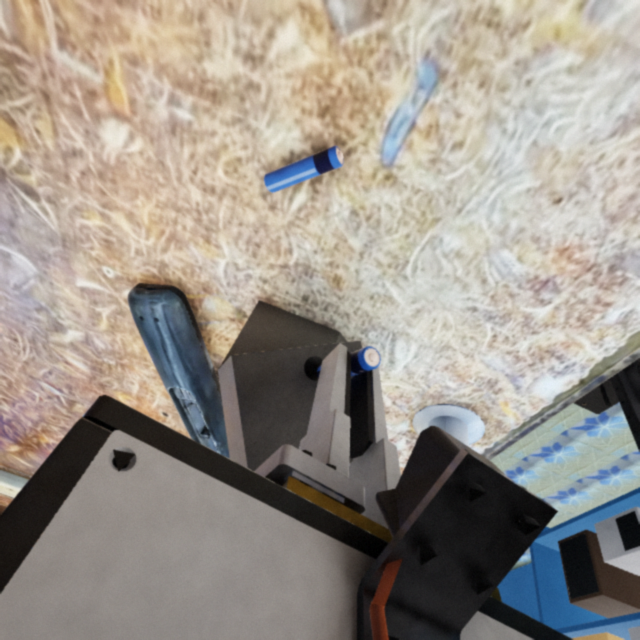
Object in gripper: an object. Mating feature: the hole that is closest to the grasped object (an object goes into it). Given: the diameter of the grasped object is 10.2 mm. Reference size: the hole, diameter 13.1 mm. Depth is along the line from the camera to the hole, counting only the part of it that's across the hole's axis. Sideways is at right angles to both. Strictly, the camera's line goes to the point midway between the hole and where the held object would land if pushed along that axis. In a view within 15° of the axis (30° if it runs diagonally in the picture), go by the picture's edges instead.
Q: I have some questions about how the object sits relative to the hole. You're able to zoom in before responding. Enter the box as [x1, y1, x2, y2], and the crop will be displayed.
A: [280, 340, 380, 440]
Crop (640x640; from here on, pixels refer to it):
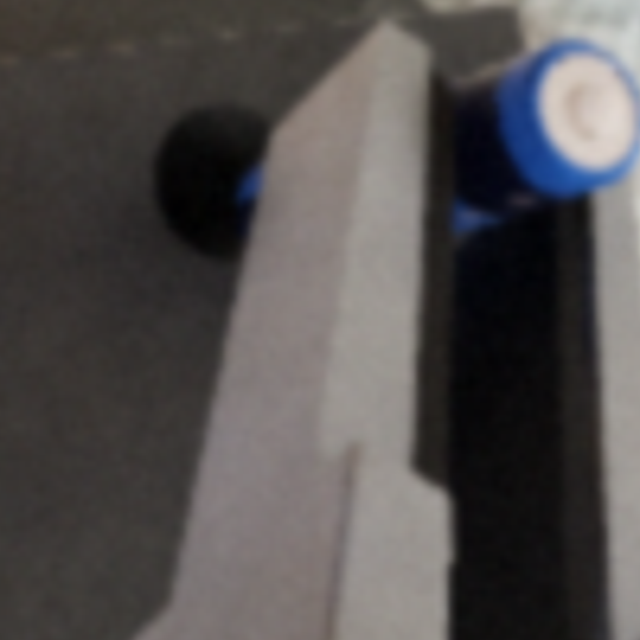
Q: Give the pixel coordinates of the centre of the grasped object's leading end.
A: (286, 219)
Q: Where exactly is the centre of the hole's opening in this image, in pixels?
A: (228, 182)
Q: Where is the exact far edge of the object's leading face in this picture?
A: (334, 195)
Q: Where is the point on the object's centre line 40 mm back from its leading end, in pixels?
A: (574, 116)
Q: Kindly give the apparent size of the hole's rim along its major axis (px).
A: 160 px
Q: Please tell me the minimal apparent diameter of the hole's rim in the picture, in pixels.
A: 143 px
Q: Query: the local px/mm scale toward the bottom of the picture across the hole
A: 12.3
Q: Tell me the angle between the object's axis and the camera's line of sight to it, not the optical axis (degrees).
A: 31 deg
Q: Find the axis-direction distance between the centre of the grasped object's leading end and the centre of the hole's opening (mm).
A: 4.1 mm
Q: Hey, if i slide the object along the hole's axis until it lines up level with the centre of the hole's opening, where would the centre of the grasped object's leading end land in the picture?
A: (265, 229)
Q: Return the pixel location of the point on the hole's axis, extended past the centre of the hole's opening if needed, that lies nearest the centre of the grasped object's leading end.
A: (248, 172)
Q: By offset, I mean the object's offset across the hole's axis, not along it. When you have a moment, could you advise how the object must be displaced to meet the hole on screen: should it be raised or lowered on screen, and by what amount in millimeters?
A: Raised, 4.8 mm
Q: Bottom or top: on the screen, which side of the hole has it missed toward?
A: bottom
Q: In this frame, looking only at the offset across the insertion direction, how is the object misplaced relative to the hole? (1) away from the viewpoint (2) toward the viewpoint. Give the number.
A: 1
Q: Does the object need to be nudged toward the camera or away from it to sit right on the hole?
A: Toward it
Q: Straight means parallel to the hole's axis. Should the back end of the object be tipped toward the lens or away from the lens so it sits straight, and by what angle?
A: Toward the lens, 4°
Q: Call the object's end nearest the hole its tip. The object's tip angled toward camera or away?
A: toward
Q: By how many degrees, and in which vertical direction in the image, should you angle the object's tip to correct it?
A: 3° down
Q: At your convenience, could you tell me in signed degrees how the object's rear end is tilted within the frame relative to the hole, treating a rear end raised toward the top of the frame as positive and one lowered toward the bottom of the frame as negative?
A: -3°
